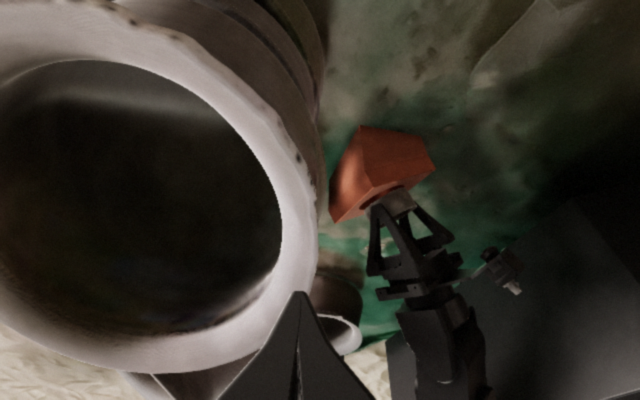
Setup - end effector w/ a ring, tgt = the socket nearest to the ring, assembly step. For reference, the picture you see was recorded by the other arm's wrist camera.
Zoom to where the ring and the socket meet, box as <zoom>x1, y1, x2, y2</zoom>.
<zoom>320, 140, 420, 240</zoom>
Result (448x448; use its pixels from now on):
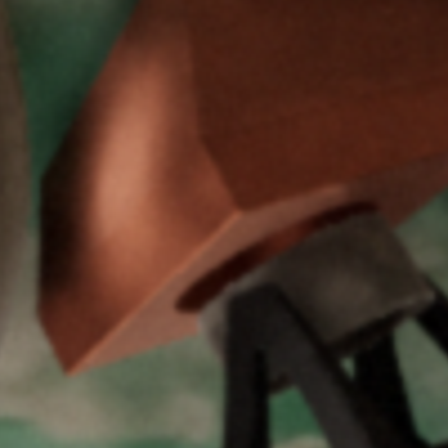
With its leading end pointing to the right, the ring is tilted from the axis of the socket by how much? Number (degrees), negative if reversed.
-3
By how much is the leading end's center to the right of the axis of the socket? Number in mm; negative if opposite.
1.8
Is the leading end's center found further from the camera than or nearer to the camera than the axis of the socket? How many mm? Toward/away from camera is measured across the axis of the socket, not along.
Hard to tell from this view: probably between 19.0 mm nearer and 7.0 mm further. A closer look or another angle would help.
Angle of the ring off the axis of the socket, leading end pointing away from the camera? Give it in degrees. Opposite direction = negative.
-2
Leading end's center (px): (289, 269)
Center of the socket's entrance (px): (276, 259)
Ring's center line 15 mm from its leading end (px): (318, 316)
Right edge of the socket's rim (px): (378, 206)
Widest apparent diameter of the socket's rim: 227 px
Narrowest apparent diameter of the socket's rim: 46 px
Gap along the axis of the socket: 5.7 mm
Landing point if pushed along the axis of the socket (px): (279, 250)
